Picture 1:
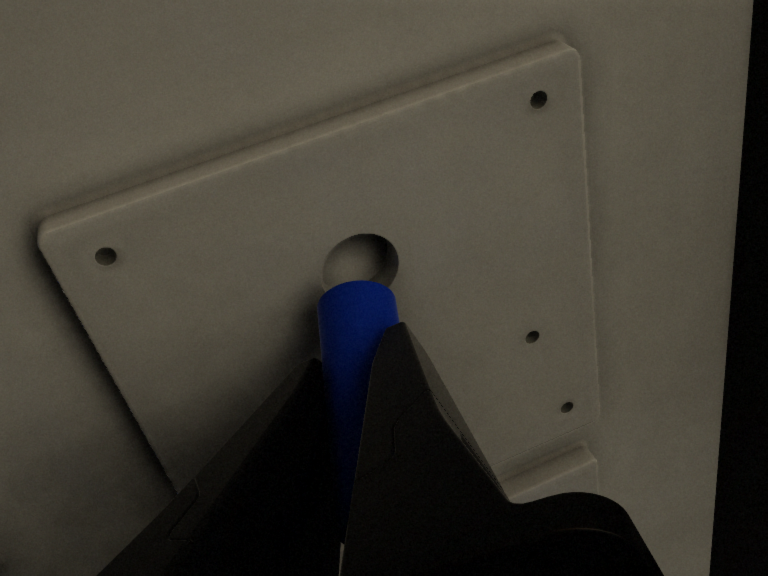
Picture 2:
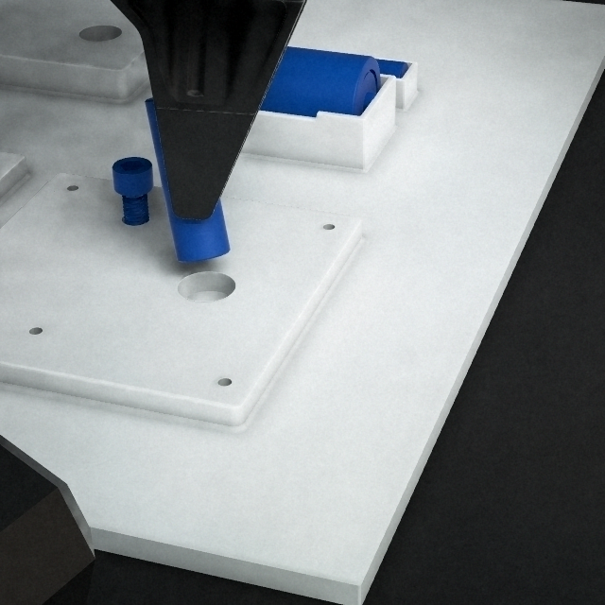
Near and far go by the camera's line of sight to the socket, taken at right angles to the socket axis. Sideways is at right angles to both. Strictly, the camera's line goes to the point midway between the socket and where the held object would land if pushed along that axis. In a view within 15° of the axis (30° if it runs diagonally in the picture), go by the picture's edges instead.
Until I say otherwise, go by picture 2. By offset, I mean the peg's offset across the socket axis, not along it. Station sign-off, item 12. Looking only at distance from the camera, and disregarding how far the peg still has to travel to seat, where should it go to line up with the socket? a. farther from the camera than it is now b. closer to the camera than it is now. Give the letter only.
b
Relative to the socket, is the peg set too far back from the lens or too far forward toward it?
Too far back from the lens, 4.4 mm.
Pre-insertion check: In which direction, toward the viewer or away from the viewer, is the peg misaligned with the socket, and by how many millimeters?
Away from the viewer, 4.4 mm
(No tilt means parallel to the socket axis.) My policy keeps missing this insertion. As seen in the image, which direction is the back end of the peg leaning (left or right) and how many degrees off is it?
Left, 8 degrees
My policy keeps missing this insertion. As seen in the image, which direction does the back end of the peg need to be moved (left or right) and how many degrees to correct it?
Right, 8 degrees
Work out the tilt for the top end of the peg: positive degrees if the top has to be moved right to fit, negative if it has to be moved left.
+8°
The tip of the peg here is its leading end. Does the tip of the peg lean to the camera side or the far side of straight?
It leans to the camera side, by 21°.
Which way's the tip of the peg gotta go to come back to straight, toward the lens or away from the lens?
Away
